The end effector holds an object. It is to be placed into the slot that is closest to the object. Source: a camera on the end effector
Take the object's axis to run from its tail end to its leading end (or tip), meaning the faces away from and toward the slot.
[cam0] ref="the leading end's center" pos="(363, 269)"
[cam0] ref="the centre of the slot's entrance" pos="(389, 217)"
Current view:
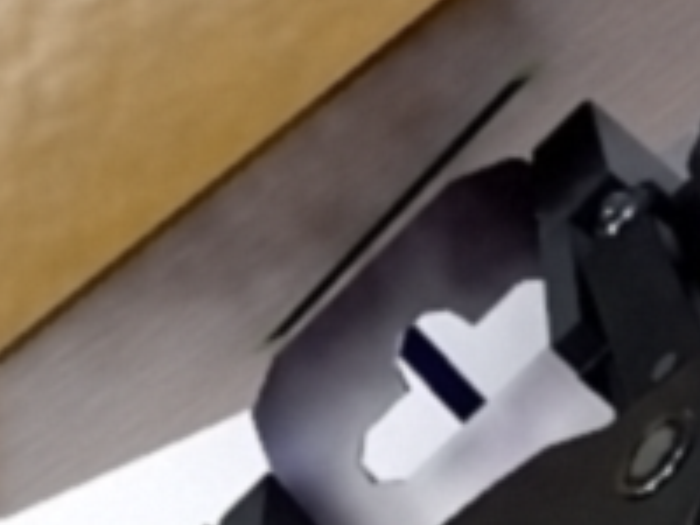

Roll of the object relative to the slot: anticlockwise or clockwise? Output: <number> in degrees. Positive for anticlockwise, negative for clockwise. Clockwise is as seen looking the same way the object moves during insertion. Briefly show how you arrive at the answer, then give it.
Across its leading end, its midline runs from (251, 380) to (480, 152)
Matched to the slot, that would run from (281, 365) to (453, 163)
So it's rolled about 20° clockwise
Answer: -20
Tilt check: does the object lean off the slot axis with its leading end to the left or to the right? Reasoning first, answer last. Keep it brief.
Leading end at (363, 269)
20 mm back along its center line: (510, 436)
If it were straight, that would be at (491, 449)
The difference has a component of 23.0 px to the right
At about 11.28 px/mm, that's 23.0 / 11.28 = 2.0 mm
Its tail end leans asin(2.0 / 20) = 6° that way, so its leading end points to the left
Answer: left
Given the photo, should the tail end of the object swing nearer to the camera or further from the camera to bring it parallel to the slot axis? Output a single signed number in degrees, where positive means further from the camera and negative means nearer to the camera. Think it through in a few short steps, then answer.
If it were straight, the object would be seen about 78° from end-on
It's seen about 81° from end-on
Its tail end leans 81 - 78 = 3° further from the camera, so its leading end points nearer to the camera
Answer: -3
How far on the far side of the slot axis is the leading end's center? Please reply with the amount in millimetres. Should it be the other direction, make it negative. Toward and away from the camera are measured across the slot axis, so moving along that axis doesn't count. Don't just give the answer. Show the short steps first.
Leading end at (363, 269), slot at (389, 217)
Gap along the axis ≈ 2.9 mm
Pushed straight in, it lands at (345, 244)
Its miss has a component of 3.8 px nearer to the camera
Scale that way ≈ 2.48 px/mm
Offset = 3.8 / 2.48 = 1.5 mm
Answer: -1.5
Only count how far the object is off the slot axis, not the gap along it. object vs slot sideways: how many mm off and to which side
4.7 mm, left
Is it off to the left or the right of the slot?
left
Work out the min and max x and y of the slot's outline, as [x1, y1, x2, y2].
[261, 74, 533, 344]
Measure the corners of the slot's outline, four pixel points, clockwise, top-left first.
(509, 82), (533, 74), (285, 334), (261, 344)
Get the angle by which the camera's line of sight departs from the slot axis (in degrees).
77°
